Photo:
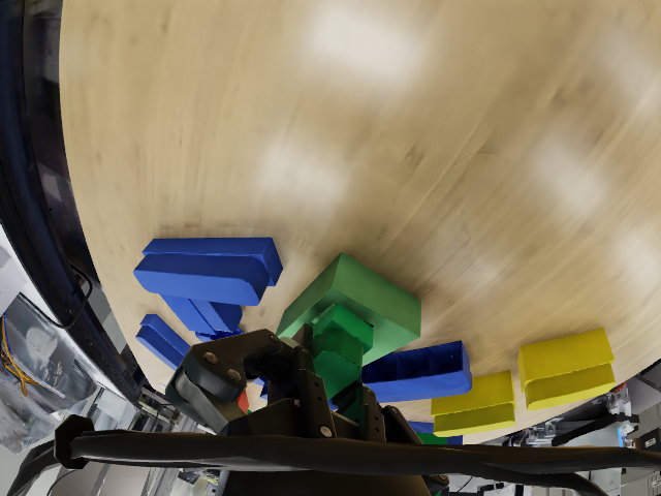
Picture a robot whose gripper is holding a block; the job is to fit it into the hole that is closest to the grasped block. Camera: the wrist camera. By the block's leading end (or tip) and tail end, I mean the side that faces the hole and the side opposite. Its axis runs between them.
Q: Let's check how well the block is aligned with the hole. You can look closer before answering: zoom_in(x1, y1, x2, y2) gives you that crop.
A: zoom_in(260, 240, 420, 400)
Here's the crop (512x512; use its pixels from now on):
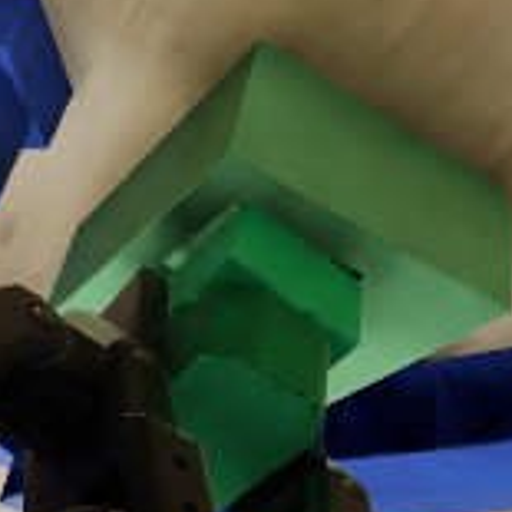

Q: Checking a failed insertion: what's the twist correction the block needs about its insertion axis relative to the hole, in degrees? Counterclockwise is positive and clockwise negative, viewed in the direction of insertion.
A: 2°

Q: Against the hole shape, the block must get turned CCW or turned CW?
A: CCW

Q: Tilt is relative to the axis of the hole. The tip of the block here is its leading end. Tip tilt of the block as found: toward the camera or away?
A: As found, the tip is tilted 19° away from the camera.

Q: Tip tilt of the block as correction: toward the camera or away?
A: As correction, the tip should be tilted 19° toward the camera.

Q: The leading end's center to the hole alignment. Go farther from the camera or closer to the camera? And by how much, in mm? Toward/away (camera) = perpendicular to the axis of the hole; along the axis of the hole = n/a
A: 6.5 mm farther

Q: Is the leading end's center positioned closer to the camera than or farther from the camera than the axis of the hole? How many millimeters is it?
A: 6.5 mm closer

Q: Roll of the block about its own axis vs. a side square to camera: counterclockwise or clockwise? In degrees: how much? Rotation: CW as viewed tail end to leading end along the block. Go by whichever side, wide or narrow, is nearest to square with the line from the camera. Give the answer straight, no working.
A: 27 deg clockwise
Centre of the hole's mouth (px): (219, 299)
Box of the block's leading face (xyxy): [77, 198, 364, 433]
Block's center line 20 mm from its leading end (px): (196, 392)
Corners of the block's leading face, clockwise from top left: (77, 364), (245, 198), (364, 284), (185, 433)
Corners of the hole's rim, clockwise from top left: (96, 315), (232, 204), (366, 276), (209, 370)
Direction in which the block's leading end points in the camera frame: [0.15, -0.38, 0.92]
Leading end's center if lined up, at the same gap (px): (208, 342)
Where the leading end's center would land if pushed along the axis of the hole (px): (223, 285)
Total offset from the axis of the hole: 6.5 mm
